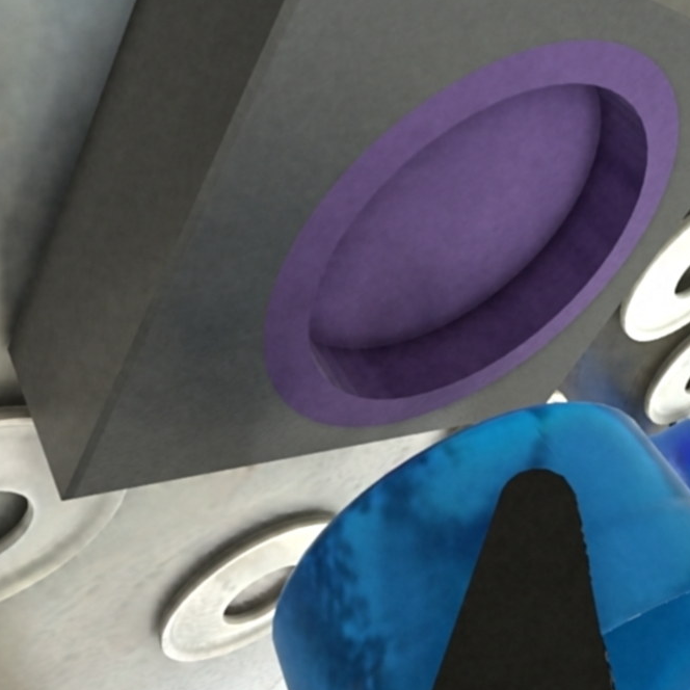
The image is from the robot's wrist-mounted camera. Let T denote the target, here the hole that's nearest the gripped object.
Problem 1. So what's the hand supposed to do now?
Swing the gripped object's rear end 4° right and 6° away from the camera, pivoting on its leading end. Move the gripped object 27.4 mm right and 10.2 mm towards the camera. Then slide it straight in.
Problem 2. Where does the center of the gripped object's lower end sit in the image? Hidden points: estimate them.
[464, 531]
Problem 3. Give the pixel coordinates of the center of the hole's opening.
[492, 257]
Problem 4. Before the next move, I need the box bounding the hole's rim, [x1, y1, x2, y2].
[309, 84, 647, 399]
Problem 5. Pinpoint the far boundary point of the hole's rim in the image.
[533, 335]
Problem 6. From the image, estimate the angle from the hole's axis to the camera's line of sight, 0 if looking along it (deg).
59°
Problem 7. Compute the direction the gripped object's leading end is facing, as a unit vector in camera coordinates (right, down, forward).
[-0.46, -0.61, 0.64]
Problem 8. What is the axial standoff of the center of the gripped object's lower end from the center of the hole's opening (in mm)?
26.5 mm
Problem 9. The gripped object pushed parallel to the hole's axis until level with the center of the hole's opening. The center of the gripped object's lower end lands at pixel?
[371, 393]
